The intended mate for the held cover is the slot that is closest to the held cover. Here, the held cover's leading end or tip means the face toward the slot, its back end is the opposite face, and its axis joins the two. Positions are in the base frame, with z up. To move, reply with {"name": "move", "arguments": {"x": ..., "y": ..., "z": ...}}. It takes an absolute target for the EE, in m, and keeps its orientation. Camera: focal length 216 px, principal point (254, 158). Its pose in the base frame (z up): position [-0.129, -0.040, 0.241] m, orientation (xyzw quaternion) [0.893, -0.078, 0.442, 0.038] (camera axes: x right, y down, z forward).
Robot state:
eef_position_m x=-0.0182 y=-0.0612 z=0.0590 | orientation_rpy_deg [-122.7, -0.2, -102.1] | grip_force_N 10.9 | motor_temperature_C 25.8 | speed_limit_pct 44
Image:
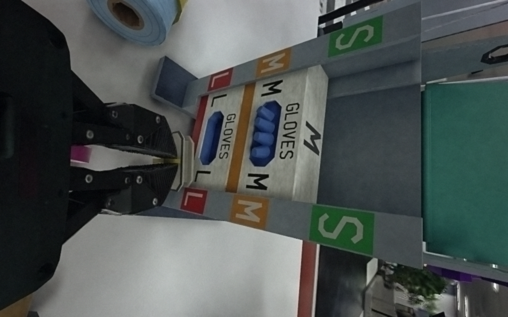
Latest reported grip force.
10.9 N
